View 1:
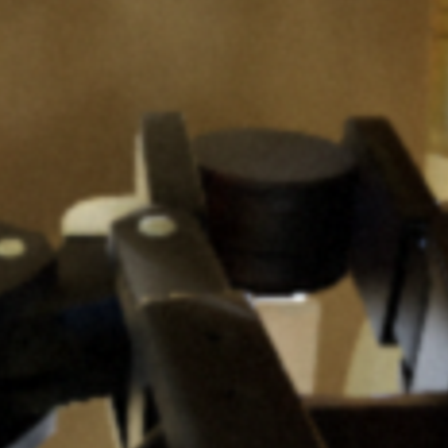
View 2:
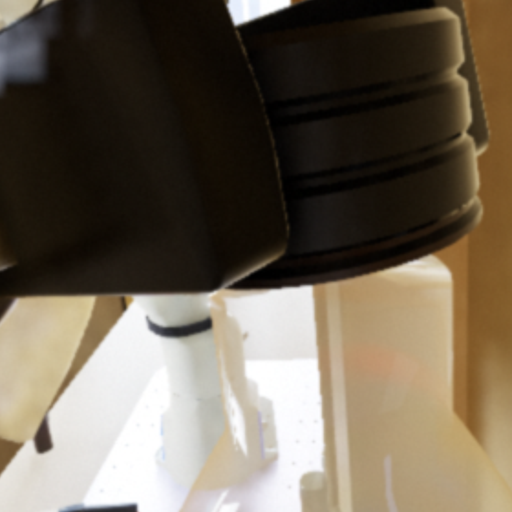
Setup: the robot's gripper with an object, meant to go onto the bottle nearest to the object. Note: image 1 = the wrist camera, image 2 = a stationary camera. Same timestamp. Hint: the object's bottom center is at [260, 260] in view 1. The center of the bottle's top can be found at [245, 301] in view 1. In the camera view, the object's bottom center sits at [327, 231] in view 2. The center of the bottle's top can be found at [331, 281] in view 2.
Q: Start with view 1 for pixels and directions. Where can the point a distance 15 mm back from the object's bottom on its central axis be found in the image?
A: [267, 175]

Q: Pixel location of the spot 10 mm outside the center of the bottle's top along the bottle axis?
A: [248, 244]

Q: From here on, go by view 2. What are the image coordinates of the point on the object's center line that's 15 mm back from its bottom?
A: [299, 75]

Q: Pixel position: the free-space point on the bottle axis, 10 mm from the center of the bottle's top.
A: [325, 189]

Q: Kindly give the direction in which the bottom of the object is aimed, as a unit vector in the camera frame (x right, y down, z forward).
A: [0.15, 0.96, 0.24]

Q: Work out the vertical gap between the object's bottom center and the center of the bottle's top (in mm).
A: 7 mm

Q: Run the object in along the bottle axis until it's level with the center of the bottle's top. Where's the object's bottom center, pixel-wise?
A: [331, 294]

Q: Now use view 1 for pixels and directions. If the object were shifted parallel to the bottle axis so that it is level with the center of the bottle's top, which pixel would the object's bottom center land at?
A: [258, 298]

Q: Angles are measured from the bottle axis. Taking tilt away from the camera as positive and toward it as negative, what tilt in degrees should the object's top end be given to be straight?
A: +8°

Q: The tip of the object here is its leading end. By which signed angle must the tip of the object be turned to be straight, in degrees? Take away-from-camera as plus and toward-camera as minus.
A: -8°

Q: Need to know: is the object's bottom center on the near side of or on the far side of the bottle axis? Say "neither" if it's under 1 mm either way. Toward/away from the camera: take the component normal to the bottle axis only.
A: Far side

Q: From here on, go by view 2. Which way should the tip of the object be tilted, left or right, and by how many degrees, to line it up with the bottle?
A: Left, 6 degrees
